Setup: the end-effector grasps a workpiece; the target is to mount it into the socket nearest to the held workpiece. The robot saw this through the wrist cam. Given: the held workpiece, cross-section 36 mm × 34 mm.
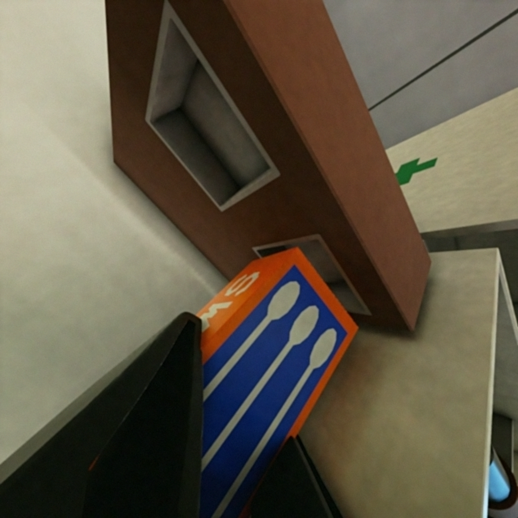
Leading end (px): [298, 289]
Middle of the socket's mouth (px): [305, 278]
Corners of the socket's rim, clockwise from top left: [255, 250], [317, 238], [366, 312], [298, 302]
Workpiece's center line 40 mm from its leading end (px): [226, 377]
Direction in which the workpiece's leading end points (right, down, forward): [0.65, -0.63, 0.42]
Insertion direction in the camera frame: [0.56, -0.70, 0.45]
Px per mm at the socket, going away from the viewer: 1.1
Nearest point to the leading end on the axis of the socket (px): [297, 292]
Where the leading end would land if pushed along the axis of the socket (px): [307, 274]
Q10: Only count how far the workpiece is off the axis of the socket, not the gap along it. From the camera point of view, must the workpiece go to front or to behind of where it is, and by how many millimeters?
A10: To behind, 3 mm
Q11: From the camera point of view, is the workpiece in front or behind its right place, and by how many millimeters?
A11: In front, 3 mm
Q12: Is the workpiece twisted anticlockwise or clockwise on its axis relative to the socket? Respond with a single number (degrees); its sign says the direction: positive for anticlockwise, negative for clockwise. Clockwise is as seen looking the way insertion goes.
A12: +9
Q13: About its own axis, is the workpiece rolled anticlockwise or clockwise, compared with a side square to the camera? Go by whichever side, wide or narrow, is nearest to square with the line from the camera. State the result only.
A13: Clockwise
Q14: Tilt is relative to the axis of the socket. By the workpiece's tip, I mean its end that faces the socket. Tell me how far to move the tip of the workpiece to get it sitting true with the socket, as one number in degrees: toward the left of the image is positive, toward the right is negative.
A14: 6°
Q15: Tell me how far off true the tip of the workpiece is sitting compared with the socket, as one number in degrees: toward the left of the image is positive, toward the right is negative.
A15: -6°
